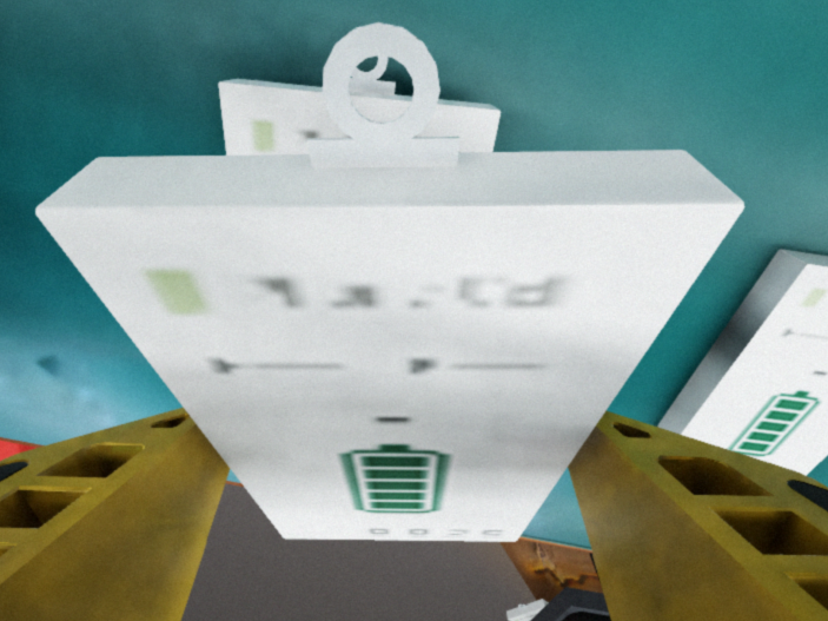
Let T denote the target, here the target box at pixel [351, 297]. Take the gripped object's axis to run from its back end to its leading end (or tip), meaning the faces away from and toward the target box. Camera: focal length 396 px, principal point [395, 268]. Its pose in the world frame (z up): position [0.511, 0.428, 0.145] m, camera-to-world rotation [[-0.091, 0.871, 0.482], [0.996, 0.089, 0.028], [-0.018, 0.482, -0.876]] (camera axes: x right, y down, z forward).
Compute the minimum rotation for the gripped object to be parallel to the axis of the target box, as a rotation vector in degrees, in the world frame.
[1, -14, 0]
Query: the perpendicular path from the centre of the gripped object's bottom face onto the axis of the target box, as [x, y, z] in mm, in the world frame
[2.3, -16.3, 0.0]
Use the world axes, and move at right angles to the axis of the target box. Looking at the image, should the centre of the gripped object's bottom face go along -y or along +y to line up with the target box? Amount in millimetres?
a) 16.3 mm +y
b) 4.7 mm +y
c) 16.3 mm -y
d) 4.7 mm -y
c
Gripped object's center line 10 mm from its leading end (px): [395, 445]
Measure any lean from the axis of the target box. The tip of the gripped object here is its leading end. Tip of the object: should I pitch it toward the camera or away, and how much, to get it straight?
Away, 13.6°
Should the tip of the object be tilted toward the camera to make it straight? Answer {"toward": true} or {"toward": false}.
{"toward": false}
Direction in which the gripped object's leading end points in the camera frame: [0.02, -0.68, 0.74]
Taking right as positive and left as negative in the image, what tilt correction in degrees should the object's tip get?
1.8°
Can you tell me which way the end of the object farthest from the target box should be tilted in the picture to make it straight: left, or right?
Left
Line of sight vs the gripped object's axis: 61.5°
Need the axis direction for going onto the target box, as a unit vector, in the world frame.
[0.00, 0.00, -1.00]
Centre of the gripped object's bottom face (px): [395, 404]
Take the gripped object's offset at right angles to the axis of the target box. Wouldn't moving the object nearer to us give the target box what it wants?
No
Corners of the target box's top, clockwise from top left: [215, 79], [503, 108], [435, 432], [254, 418]
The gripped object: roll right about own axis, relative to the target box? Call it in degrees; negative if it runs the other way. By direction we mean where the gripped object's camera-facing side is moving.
-6.2
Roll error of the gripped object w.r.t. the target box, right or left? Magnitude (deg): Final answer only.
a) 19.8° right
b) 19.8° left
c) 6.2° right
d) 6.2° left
d
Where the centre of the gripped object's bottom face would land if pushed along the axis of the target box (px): [398, 296]
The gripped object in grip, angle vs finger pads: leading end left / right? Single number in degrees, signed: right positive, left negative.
-0.7
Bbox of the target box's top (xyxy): [215, 79, 503, 432]
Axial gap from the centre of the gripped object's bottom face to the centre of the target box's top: 48.5 mm
